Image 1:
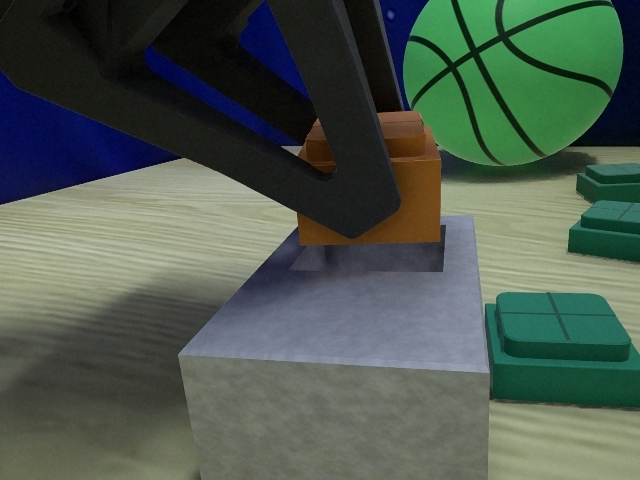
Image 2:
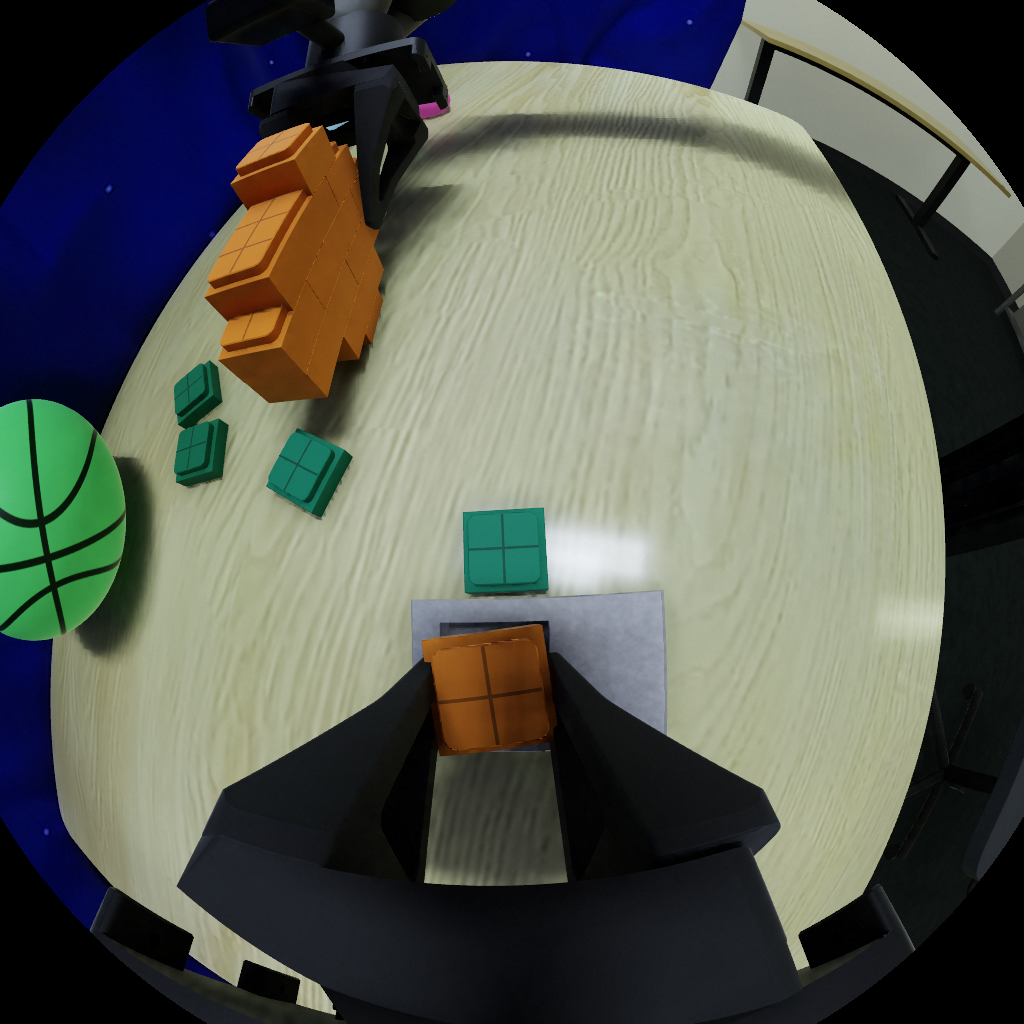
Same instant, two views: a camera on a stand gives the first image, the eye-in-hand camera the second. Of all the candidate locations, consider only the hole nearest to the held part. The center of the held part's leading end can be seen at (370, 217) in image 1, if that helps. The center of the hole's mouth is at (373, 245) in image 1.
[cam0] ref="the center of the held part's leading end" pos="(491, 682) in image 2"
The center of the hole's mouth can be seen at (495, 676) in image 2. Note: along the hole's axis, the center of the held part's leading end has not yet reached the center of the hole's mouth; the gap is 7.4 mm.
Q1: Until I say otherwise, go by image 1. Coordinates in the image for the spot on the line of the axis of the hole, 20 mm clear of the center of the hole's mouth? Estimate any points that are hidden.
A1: (369, 169)
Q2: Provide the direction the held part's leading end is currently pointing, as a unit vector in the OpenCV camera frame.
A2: [0.08, 0.91, 0.41]
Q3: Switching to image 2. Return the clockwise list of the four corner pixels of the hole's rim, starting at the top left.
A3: (439, 622), (549, 620), (552, 728), (443, 727)
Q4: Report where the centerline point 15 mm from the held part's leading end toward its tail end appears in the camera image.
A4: (490, 690)
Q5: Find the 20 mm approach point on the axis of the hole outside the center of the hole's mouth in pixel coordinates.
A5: (487, 688)
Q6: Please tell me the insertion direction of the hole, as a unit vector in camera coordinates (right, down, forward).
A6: [0.07, 0.23, 0.97]
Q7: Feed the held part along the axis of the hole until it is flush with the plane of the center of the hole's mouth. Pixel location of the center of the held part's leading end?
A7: (493, 678)
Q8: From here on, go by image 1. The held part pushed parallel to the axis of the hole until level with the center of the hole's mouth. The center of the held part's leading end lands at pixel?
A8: (372, 245)
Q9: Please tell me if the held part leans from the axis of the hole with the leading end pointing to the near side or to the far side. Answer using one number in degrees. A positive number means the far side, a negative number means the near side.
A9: 6
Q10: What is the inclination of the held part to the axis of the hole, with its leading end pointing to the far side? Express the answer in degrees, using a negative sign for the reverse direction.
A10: 6
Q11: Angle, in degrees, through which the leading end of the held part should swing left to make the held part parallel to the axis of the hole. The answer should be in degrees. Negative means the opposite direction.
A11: 0
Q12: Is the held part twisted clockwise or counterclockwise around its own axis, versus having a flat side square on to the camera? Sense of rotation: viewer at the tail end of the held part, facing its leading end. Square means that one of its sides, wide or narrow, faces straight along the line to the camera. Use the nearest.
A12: clockwise
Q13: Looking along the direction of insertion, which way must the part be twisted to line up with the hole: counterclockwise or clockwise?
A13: clockwise
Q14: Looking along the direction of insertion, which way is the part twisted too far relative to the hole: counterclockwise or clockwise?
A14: counterclockwise
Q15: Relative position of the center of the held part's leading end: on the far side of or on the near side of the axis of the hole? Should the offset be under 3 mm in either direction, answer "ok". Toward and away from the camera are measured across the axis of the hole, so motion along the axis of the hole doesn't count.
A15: ok
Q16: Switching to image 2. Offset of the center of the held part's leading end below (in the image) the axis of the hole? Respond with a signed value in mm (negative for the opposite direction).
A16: 0.5
